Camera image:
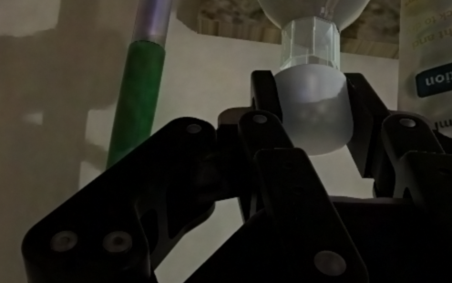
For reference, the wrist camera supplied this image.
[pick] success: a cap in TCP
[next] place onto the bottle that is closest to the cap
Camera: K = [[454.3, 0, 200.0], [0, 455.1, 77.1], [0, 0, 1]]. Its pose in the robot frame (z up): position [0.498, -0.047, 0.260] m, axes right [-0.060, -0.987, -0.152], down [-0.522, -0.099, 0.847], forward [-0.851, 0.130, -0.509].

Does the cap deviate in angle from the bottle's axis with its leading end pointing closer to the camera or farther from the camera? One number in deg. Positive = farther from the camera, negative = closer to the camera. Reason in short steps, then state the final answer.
If it were straight, the cap would be seen about 59° from end-on
It's seen about 56° from end-on
Its tail end leans 59 - 56 = 3° closer to the camera, so its leading end points farther from the camera
Answer: 3
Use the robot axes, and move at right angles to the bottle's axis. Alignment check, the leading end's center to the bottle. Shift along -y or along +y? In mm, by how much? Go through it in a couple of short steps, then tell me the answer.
Move right ≈ 0.8 mm, along [0.12, -0.99, 0.00]
Move farther from the camera ≈ 10.2 mm, along [-0.99, -0.12, 0.00]
y: 0.8 × -0.99 + 10.2 × -0.12 = -2.0 mm
Answer: 2.0 mm -y
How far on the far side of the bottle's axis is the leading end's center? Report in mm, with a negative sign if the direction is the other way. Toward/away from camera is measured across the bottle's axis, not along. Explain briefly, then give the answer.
Leading end at [306, 86], bottle at [309, 70]
Gap along the axis ≈ 13.7 mm
Pushed straight on, it lands at [307, 55]
Its miss has a component of 14.6 px closer to the camera
Scale that way ≈ 1.43 px/mm
Offset = 14.6 / 1.43 = 10.2 mm
Answer: -10.2
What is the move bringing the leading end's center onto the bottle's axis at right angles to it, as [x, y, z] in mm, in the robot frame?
[-10.0, -2.0, 0.0]
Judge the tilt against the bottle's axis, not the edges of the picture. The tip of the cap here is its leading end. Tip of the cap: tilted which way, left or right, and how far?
7° to the left
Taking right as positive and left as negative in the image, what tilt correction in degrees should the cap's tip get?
7°
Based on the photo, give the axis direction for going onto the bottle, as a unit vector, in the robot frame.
[0.00, 0.00, -1.00]
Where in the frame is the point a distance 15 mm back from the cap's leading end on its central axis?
[310, 122]
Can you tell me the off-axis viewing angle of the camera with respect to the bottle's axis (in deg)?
57
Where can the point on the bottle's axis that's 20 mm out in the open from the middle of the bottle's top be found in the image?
[307, 114]
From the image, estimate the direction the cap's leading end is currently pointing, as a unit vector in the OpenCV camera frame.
[0.04, -0.82, 0.58]
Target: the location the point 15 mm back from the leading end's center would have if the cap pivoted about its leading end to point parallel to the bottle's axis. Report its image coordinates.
[305, 123]
